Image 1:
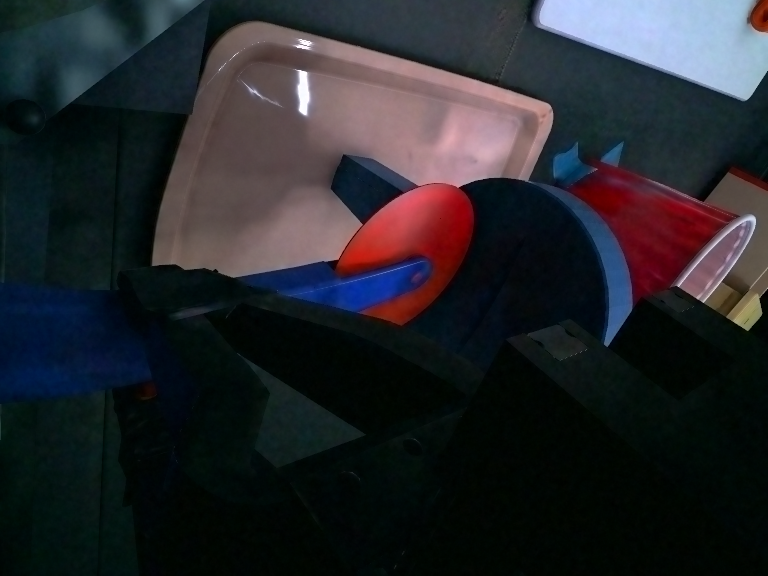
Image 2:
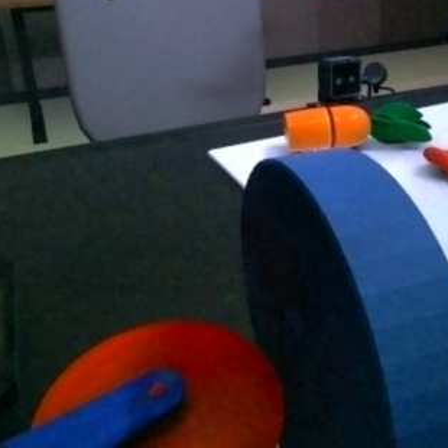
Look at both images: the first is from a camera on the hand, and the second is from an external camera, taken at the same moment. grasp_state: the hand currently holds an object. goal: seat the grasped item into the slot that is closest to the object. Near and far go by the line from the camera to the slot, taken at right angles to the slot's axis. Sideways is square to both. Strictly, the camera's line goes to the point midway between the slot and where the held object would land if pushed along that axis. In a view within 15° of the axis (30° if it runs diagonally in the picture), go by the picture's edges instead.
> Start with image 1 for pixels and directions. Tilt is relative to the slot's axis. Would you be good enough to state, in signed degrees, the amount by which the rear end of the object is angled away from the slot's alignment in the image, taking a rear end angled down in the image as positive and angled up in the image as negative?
+5.0°
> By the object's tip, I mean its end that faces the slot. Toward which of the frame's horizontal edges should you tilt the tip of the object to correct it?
Toward the bottom edge
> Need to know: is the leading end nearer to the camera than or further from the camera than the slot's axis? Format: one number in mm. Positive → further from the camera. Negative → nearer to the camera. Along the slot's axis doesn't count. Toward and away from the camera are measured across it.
+6.6
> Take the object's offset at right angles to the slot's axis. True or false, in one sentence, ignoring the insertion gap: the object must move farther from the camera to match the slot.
False, it must not move farther from the camera.
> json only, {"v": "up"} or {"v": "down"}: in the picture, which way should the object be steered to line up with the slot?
{"v": "down"}
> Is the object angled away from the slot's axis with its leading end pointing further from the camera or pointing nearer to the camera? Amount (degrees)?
5.4° nearer
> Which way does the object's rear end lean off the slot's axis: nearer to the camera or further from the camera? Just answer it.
further
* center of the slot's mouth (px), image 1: (487, 300)
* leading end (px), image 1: (464, 255)
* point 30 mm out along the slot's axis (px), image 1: (434, 306)
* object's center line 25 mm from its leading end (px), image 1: (415, 263)
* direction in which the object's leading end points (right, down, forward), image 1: [0.75, -0.14, 0.65]
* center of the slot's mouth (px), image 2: (293, 336)
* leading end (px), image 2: (269, 362)
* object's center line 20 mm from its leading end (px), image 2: (198, 392)
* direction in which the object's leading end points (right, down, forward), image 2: [0.90, -0.20, 0.39]
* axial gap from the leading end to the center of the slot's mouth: 3.2 mm
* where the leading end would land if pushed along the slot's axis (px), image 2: (280, 359)
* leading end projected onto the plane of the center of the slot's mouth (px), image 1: (469, 255)
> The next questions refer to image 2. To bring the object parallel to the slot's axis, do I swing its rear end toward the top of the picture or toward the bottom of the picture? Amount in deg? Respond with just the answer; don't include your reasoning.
6.0° up
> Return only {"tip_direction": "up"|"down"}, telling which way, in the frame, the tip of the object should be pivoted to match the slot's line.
{"tip_direction": "down"}
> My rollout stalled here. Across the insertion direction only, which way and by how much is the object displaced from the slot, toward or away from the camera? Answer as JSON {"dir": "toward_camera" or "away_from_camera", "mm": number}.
{"dir": "away_from_camera", "mm": 17.4}
